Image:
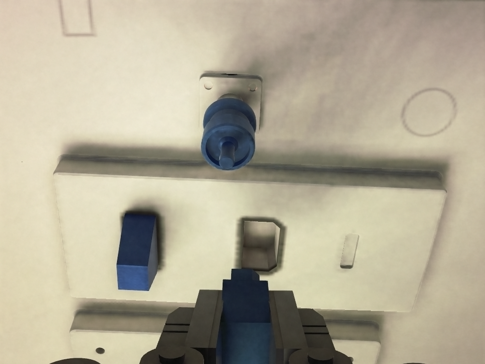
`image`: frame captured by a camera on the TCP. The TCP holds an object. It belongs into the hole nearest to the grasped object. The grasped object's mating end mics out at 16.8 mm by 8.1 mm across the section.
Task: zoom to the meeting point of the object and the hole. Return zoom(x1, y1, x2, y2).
zoom(120, 104, 380, 364)
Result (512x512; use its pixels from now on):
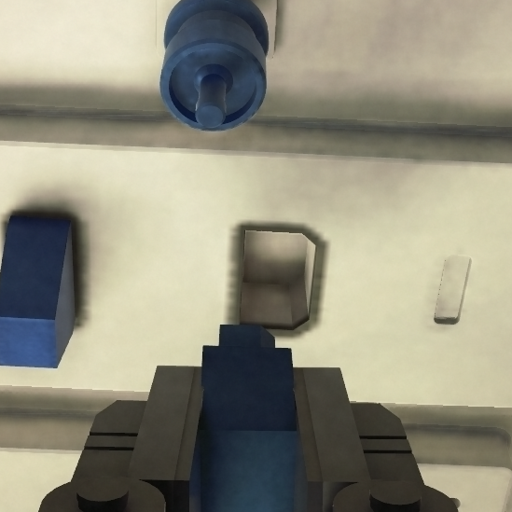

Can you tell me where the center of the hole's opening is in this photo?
(277, 282)

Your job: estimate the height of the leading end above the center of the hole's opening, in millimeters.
21.3 mm

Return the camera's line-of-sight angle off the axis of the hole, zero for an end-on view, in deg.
39°

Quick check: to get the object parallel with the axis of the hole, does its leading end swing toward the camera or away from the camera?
toward

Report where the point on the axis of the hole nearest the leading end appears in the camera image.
(280, 375)

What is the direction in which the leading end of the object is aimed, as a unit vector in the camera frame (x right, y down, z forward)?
[0.00, -0.43, 0.90]

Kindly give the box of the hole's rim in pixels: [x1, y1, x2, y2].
[240, 231, 316, 329]

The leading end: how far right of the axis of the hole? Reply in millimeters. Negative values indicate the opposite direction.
-5.0

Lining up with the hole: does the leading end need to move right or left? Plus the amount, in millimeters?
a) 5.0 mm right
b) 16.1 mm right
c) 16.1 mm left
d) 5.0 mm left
a

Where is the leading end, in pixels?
(246, 372)

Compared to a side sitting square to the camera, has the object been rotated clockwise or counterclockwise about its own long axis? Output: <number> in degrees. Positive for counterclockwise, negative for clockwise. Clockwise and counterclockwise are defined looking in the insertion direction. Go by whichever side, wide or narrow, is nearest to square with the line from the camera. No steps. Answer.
-1

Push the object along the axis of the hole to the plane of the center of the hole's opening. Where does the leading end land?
(246, 279)

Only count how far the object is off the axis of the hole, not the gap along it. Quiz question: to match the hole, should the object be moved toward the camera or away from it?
Away from it

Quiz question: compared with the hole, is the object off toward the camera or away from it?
Toward it

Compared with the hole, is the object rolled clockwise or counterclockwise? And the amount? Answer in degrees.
counterclockwise, 3°

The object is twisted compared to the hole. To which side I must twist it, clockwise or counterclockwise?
Clockwise

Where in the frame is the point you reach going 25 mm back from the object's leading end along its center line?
(246, 494)
